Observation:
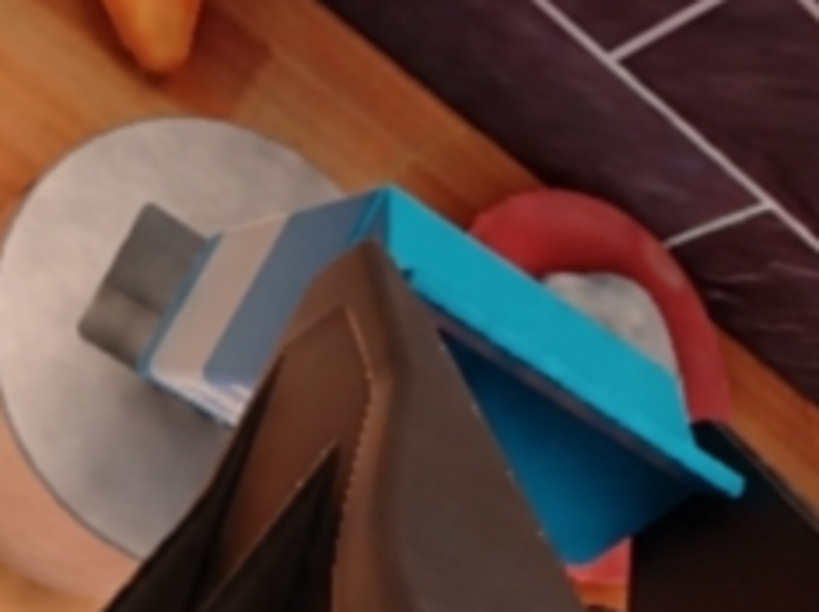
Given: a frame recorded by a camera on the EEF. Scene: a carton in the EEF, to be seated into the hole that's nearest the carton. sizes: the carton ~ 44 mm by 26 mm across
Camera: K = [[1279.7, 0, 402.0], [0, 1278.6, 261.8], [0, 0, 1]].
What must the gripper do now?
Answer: Swing the carton's rear end 8 degrees toward the top of the picture and 17 degrees away from the viewer, pivoting on its leading end. Move the carton 9 mm toward the top of the picture and 3 mm toward the viewer. Then slide it straight in.

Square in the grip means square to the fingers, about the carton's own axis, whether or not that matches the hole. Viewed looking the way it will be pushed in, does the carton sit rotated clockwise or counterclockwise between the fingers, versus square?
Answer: clockwise

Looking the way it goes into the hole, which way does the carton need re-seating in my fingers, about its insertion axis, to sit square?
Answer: Counterclockwise
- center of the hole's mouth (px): (224, 336)
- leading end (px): (286, 366)
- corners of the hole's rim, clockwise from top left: (146, 198), (356, 339), (301, 473), (72, 333)
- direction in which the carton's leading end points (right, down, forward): [-0.39, 0.05, 0.92]
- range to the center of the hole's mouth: 21.8 cm
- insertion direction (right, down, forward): [-0.57, 0.28, 0.77]
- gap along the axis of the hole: 8 mm
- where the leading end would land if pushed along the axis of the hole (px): (261, 377)
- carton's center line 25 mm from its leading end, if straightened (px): (370, 330)
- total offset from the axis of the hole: 9 mm
